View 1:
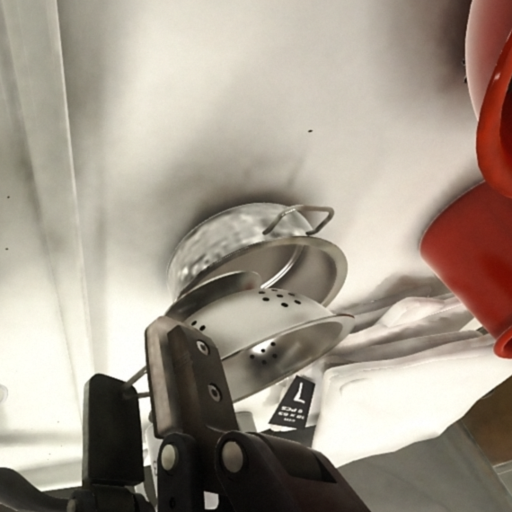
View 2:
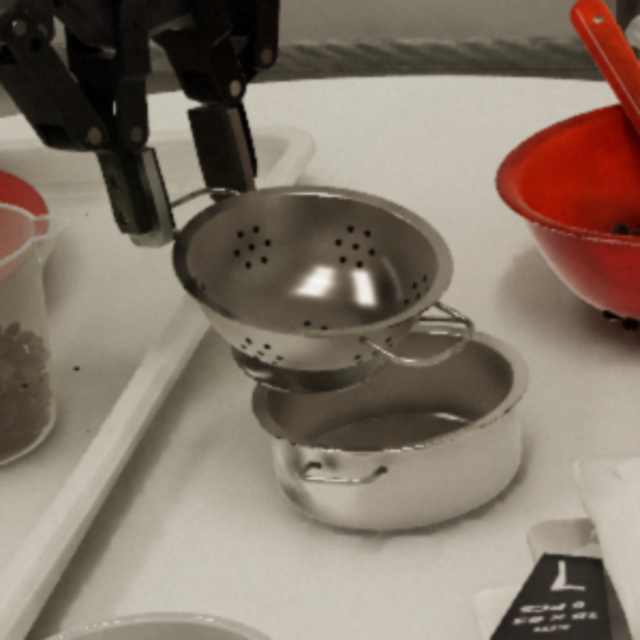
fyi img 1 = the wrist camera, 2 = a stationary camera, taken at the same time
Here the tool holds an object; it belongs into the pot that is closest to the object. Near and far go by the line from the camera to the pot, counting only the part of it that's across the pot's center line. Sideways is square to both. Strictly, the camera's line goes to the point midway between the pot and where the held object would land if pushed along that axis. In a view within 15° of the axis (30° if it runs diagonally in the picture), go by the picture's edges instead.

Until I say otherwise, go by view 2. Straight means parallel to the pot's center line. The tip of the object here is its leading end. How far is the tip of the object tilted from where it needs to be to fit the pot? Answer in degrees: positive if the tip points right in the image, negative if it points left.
-9°
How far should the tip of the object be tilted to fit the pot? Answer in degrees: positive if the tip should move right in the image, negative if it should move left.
+9°
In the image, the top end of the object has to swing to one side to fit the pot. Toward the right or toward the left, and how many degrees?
Toward the left, 9°
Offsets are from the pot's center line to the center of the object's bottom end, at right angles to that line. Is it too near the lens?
No
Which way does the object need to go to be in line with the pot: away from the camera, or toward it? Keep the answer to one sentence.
It needs to go toward the camera.
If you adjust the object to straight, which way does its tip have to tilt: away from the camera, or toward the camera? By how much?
Toward the camera, 10 degrees
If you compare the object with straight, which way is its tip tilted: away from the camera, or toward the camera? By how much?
Away from the camera, 10 degrees
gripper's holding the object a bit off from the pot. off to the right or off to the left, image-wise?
to the left
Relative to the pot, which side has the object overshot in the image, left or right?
Left
